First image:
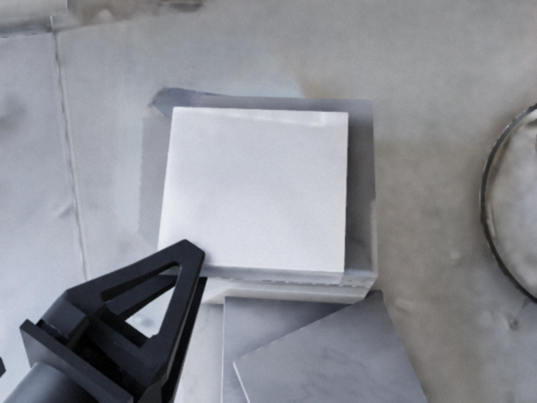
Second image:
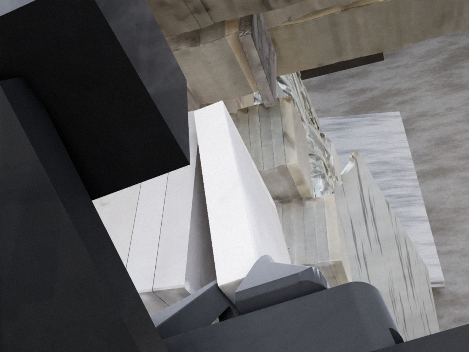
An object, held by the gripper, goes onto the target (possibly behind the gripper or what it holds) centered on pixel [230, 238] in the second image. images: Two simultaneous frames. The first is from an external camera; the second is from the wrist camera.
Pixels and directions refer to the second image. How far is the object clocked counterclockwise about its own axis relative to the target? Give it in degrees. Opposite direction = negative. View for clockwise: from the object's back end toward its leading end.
-1.5
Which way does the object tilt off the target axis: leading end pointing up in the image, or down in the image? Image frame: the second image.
Down
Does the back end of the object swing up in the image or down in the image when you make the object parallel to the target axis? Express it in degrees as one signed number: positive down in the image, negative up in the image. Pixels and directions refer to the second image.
9.8
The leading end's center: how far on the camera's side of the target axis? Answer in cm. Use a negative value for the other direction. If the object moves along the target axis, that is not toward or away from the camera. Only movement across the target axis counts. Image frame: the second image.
2.29
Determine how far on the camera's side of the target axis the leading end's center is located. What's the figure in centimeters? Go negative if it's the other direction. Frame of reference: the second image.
2.29
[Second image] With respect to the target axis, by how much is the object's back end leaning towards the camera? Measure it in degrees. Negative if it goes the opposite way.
-6.1
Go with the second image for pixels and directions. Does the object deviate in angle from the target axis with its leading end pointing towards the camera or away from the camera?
Towards
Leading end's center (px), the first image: (253, 197)
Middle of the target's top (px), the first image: (287, 184)
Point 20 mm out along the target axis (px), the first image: (290, 174)
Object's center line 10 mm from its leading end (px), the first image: (254, 189)
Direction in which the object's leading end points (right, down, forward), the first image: [-0.06, 0.44, 0.90]
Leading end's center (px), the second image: (241, 237)
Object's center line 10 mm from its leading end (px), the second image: (260, 231)
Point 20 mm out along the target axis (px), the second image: (265, 232)
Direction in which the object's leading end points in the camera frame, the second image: [-0.93, 0.33, 0.16]
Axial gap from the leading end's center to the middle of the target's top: 1.29 cm
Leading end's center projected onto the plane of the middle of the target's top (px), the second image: (217, 241)
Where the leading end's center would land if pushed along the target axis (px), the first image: (253, 203)
